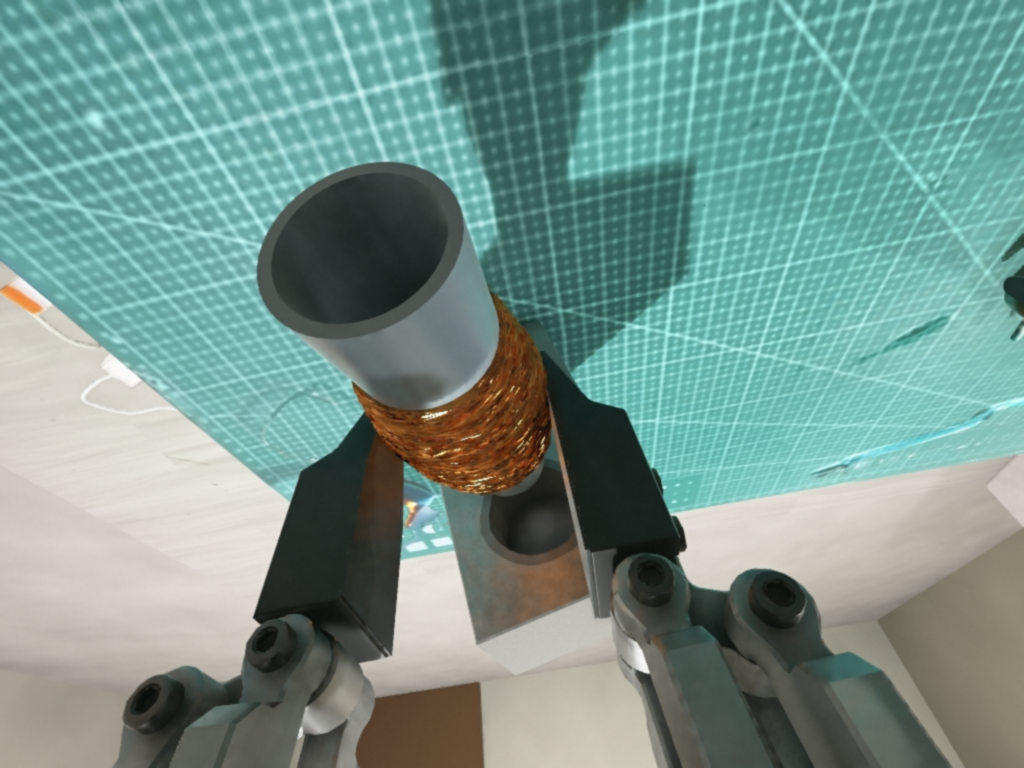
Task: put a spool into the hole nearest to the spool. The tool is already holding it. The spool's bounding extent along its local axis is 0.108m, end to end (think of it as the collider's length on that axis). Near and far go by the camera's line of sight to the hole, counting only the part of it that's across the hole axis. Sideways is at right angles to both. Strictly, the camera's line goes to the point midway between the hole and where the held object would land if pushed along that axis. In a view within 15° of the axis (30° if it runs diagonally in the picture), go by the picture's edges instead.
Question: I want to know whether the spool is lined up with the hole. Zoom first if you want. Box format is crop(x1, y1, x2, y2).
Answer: crop(250, 100, 740, 590)
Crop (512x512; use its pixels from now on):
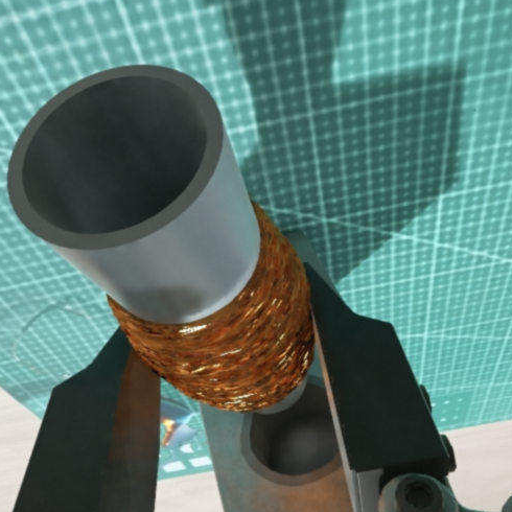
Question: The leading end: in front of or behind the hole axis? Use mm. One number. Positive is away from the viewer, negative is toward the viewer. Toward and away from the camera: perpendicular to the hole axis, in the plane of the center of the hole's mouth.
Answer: 17.4
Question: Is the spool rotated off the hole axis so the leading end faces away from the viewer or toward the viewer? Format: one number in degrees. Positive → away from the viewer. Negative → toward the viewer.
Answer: 19
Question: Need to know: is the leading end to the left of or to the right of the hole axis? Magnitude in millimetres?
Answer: Left, 1.2 mm
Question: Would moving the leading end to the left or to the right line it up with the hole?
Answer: Right
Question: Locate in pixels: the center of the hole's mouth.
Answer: (296, 426)
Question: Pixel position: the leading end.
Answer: (268, 374)
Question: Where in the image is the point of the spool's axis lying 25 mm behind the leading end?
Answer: (253, 352)
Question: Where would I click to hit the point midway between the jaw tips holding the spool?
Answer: (230, 285)
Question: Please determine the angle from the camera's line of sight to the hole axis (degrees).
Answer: 28°
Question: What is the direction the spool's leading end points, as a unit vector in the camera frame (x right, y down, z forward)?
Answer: [0.14, 0.38, 0.91]
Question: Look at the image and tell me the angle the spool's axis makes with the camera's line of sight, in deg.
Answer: 16°
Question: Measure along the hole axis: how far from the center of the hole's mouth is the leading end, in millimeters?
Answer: 6.0 mm
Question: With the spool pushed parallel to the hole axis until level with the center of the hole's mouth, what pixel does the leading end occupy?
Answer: (272, 383)
